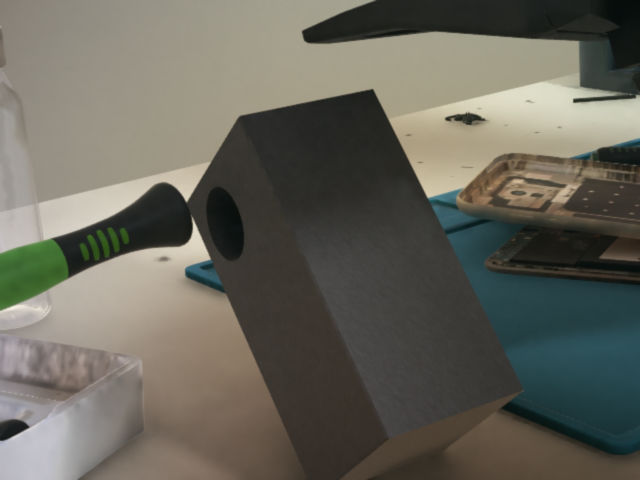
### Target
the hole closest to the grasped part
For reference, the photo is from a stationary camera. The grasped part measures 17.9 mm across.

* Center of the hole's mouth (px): [224, 224]
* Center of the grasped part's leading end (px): [178, 211]
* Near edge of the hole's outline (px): [241, 220]
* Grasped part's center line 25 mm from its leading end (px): [98, 243]
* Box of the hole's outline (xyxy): [206, 186, 244, 261]
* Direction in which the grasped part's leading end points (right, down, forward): [0.78, -0.34, 0.53]
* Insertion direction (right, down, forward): [0.84, -0.22, 0.50]
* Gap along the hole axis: 10.7 mm
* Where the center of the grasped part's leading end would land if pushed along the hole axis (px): [213, 202]

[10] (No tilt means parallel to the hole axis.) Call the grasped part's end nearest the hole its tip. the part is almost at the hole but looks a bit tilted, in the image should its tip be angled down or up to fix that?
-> its tip should be angled down.

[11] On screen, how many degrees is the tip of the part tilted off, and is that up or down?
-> 8°, up

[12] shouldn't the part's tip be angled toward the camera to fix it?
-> yes

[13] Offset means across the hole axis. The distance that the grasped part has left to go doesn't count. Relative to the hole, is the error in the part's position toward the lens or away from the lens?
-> Away from the lens

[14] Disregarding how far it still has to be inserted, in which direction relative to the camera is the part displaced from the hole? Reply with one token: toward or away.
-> away
